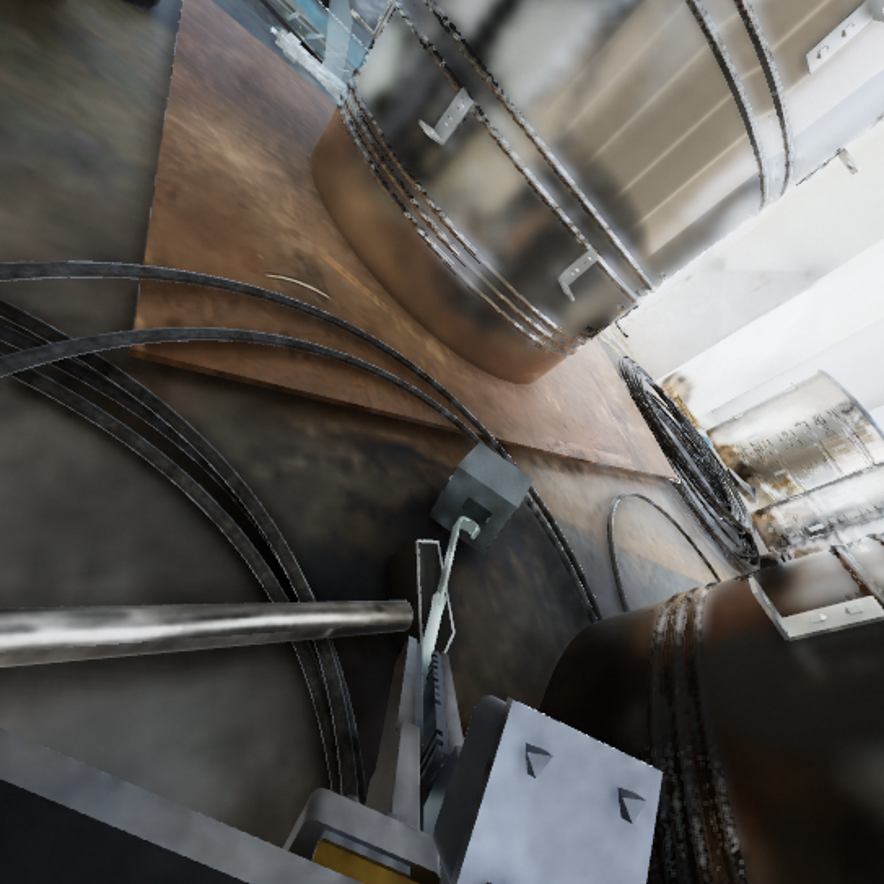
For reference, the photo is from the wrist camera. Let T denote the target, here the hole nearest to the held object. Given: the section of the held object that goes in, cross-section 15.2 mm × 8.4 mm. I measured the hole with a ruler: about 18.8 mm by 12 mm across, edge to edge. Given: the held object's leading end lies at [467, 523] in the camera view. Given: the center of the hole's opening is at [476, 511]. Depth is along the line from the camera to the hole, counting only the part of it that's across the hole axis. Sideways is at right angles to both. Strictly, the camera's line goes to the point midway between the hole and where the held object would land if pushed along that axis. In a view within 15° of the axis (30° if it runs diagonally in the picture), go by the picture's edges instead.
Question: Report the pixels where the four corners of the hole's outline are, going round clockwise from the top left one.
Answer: [468, 496], [492, 513], [484, 525], [460, 508]
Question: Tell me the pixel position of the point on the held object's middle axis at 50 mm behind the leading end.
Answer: [455, 583]
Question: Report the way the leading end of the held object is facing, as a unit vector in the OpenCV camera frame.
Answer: [0.16, -0.43, 0.89]
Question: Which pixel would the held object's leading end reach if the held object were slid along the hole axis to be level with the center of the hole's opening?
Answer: [475, 512]
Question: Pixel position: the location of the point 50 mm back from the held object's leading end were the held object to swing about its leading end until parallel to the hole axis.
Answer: [431, 574]
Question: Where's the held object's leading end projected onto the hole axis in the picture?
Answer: [468, 521]
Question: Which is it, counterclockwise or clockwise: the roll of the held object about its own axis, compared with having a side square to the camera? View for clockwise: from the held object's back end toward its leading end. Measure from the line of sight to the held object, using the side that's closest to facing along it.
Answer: clockwise
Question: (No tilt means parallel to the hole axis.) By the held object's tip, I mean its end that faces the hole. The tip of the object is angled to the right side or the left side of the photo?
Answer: It is angled to the left side.
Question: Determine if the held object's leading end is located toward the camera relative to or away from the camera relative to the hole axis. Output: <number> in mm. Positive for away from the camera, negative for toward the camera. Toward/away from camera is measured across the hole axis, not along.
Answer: 1.9
